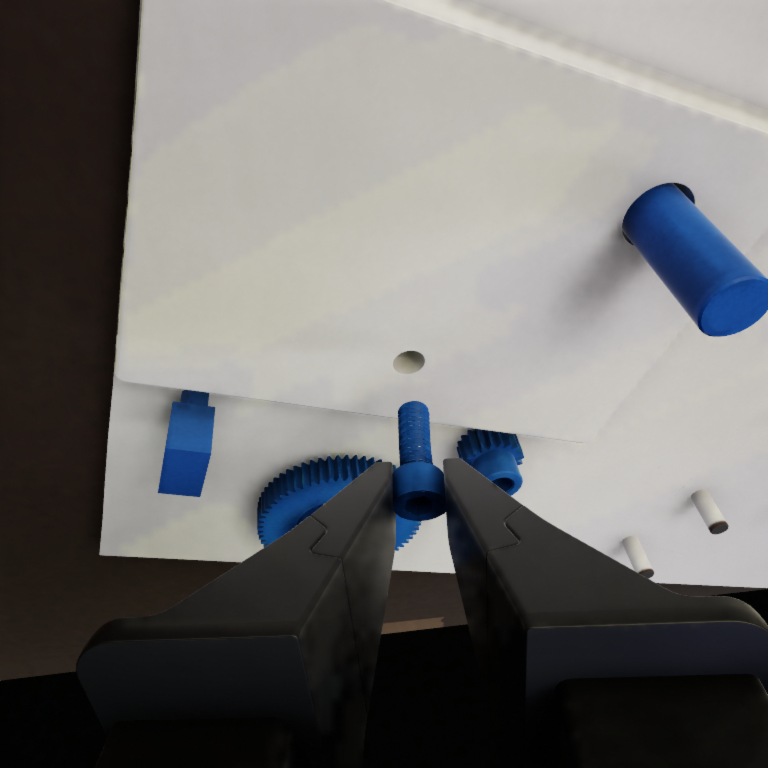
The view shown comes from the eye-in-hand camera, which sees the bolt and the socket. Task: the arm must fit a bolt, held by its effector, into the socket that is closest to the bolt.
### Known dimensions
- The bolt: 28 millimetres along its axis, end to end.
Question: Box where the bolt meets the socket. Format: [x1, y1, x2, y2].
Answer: [250, 260, 530, 540]
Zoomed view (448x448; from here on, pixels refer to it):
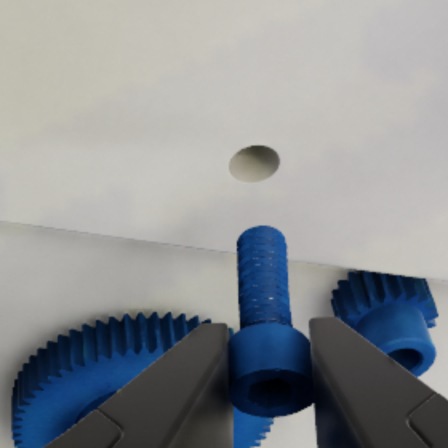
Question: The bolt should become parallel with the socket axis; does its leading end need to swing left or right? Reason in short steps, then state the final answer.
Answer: Leading end at (261, 242)
20 mm back along its center line: (268, 347)
If it were straight, that would be at (284, 344)
The difference has a component of 16.6 px left
At about 6.97 px/mm, that's 16.6 / 6.97 = 2.4 mm
Its rear end leans asin(2.4 / 20) = 7° that way, so its leading end points right
Final answer: Left
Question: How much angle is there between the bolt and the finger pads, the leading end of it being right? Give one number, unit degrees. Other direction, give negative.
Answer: -1
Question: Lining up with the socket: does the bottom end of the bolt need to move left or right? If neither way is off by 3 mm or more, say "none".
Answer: none
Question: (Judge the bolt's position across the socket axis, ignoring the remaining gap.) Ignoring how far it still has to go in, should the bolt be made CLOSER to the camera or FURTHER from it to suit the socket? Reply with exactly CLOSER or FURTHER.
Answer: FURTHER
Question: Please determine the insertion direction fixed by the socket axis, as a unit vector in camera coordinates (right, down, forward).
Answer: [-0.13, -0.70, 0.70]
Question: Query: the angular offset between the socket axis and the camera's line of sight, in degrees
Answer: 44°
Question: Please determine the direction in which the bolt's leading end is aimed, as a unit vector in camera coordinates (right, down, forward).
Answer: [-0.02, -0.72, 0.69]
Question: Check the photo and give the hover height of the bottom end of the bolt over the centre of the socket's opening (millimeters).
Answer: 21.6 mm
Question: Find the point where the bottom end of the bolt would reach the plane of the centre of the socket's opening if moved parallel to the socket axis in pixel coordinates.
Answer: (240, 150)
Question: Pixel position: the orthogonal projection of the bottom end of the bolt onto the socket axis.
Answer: (276, 256)
